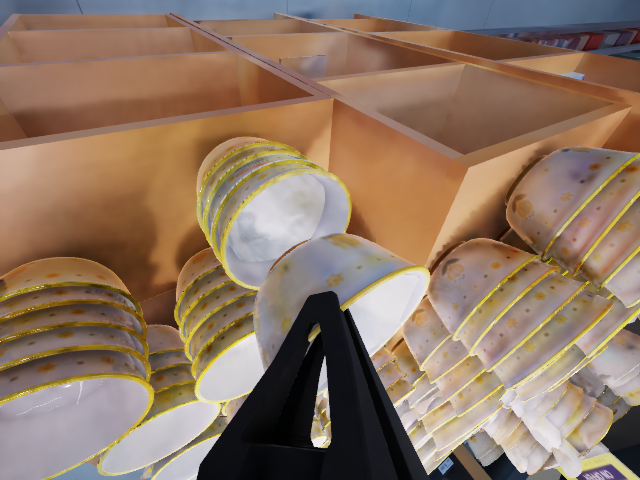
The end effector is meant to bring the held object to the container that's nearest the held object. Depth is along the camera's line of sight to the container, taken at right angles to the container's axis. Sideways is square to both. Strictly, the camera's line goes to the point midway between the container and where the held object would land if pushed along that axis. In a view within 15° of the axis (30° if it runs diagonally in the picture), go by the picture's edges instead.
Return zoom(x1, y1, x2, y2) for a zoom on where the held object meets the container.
zoom(90, 40, 400, 350)
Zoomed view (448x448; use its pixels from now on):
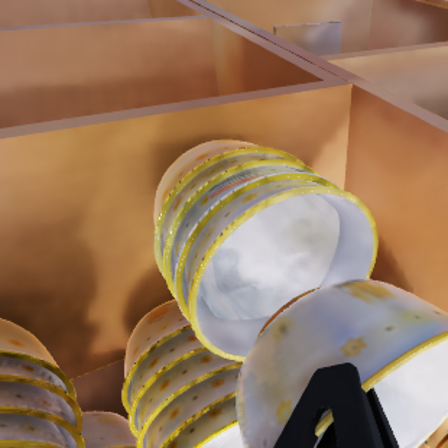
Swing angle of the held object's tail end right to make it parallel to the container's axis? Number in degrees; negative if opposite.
-1
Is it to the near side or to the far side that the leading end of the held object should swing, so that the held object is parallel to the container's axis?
Far side
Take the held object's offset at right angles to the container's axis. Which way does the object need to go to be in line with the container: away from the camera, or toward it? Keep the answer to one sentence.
It needs to go away from the camera.
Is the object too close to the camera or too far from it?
Too close
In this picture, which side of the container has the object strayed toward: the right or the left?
It has strayed toward the left.
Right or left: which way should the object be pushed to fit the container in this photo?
It should be pushed to the right.
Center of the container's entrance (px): [294, 284]
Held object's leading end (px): [304, 332]
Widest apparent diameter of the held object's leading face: 121 px
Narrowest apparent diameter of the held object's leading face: 63 px
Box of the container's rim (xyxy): [197, 193, 373, 357]
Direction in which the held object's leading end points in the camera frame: [-0.57, -0.61, 0.55]
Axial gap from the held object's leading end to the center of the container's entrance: 34 mm
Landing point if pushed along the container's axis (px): [274, 292]
